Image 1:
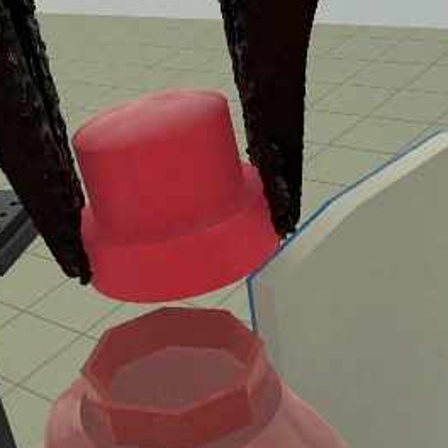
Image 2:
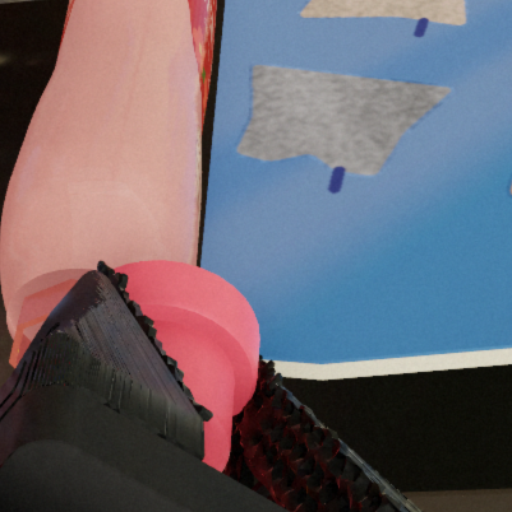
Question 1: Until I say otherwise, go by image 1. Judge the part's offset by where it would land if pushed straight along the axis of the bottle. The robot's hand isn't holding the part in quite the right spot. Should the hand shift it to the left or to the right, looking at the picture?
It should shift it to the left.
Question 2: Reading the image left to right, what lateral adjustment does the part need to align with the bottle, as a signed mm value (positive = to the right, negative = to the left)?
-5.6 mm
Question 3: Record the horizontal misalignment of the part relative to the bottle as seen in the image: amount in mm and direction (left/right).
5.6 mm right
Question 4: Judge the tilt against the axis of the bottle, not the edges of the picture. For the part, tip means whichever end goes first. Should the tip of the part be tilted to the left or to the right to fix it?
The tip should be tilted to the left.
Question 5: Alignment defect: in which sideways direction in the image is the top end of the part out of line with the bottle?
Left
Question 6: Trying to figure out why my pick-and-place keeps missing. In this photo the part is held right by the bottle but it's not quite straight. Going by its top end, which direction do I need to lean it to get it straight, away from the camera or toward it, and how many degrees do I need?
Toward the camera, 4°
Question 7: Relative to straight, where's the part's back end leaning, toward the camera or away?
It's leaning away from the camera.
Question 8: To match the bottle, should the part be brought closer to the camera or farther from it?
Closer
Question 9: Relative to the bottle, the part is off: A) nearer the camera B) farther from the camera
B
